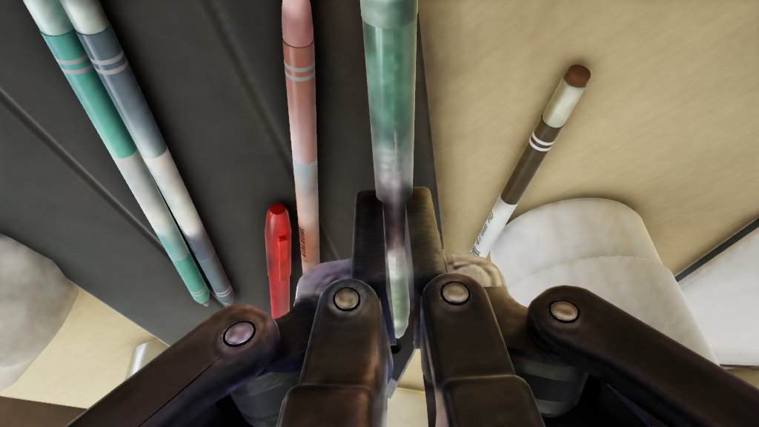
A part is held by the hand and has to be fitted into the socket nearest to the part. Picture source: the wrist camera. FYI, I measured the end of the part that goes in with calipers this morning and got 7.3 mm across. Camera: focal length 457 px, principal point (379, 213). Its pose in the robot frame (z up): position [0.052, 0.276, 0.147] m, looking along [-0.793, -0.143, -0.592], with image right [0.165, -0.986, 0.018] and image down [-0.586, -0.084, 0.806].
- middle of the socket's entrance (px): (393, 345)
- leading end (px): (398, 336)
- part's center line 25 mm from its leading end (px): (397, 313)
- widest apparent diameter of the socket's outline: 18 px
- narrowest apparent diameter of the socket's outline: 17 px
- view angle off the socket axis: 21.3 degrees
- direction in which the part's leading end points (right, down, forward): [0.04, 0.59, 0.81]
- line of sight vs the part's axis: 20.8 degrees
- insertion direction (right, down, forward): [-0.08, 0.59, 0.80]
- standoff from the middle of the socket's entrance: 17.4 mm
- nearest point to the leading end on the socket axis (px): (397, 330)
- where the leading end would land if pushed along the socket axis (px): (393, 351)
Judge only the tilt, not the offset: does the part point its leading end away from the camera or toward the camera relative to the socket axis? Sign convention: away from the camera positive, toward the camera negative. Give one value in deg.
2.6
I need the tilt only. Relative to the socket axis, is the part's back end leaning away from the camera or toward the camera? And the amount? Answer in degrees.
toward, 2.6 degrees
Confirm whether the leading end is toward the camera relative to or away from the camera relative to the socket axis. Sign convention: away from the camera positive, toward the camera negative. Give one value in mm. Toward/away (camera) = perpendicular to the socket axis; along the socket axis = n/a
-2.5
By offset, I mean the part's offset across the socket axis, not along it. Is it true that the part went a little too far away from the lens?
No
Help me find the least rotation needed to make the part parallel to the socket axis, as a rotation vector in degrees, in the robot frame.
[0, 0, -7]
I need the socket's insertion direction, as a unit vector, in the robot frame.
[-1.00, -0.08, 0.00]
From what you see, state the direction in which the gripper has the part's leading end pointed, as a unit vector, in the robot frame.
[-0.98, -0.21, -0.01]
